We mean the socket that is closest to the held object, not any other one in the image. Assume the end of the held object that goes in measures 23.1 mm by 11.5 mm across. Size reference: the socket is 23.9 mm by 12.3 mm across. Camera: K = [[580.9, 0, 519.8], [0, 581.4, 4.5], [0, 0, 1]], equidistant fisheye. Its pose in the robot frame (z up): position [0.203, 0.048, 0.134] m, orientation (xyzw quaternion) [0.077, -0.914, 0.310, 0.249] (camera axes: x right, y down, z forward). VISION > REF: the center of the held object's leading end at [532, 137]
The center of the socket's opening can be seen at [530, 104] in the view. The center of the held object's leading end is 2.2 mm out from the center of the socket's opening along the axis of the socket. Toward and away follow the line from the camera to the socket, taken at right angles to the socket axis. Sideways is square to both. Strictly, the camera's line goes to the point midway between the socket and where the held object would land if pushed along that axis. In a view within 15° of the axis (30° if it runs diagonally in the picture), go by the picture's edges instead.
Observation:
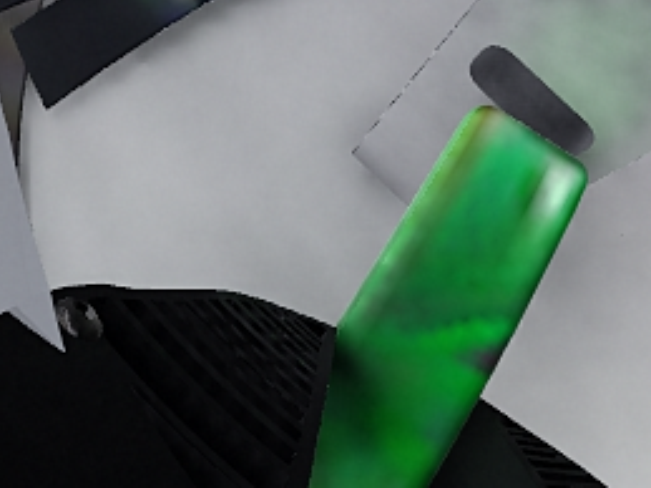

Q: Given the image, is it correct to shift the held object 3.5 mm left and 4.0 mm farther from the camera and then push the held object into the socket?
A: Not yet. That move goes the wrong way. Tilt the held object's back end 6° left and 14° closer to the camera, pivoting on its leading end. Turn it 6° clockwise, as seen from its back end. Shift the held object 3.5 mm left and 4.0 mm closer to the camera. Then slide it straight in.
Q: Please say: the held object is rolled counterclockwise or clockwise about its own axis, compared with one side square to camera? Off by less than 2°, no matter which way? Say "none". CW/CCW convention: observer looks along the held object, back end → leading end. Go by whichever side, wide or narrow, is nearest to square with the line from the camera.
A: Clockwise
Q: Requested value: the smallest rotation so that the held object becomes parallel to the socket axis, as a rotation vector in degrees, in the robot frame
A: [10, -7, -9]
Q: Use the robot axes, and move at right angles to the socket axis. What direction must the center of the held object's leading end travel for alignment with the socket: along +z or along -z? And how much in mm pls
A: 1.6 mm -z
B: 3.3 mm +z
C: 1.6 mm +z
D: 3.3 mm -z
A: B
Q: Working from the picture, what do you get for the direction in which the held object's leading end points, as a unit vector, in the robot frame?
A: [-0.41, -0.88, 0.21]
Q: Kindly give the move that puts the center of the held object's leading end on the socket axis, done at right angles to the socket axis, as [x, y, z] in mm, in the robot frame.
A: [3.5, -2.4, 3.3]
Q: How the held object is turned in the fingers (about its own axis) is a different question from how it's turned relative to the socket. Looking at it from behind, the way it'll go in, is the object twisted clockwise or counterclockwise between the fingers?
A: counterclockwise
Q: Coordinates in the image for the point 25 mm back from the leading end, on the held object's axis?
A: [458, 267]
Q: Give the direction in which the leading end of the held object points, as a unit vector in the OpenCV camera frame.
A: [0.45, -0.69, 0.56]
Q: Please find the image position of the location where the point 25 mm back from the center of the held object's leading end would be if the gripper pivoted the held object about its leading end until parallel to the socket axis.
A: [451, 248]
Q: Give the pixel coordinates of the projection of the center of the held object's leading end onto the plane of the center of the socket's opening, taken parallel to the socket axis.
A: [538, 129]
